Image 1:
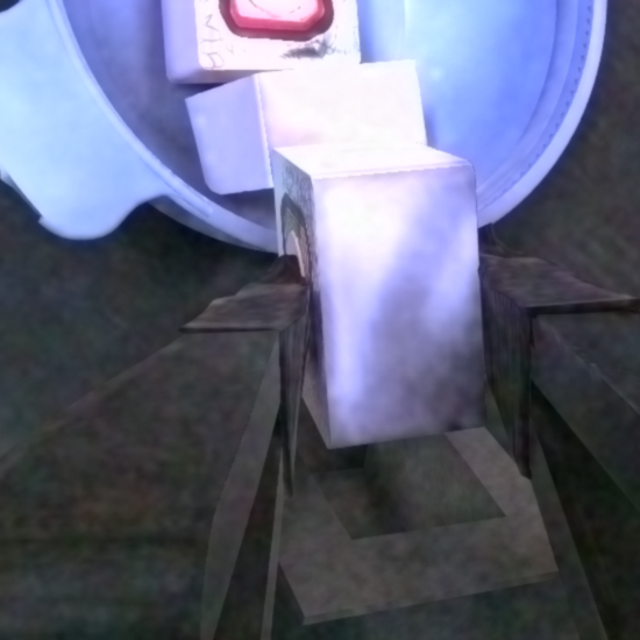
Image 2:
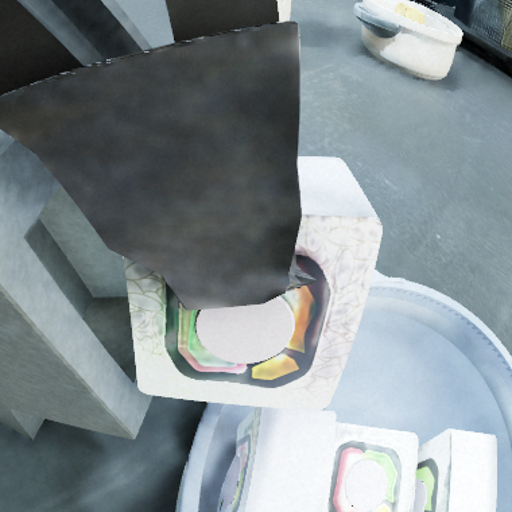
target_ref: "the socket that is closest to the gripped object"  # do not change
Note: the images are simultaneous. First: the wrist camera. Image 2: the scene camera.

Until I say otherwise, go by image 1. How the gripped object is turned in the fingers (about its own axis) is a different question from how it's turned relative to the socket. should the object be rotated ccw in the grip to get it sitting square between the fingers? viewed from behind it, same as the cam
no
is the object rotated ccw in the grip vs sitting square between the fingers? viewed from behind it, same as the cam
yes
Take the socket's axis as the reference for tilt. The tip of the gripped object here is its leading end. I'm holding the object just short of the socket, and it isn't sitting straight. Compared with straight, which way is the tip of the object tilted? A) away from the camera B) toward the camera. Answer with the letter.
B
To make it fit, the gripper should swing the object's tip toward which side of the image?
Left
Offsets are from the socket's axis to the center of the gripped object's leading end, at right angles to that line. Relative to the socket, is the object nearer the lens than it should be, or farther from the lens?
Farther
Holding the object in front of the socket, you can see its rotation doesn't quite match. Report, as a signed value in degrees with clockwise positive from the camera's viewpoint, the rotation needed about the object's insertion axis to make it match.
-12 degrees
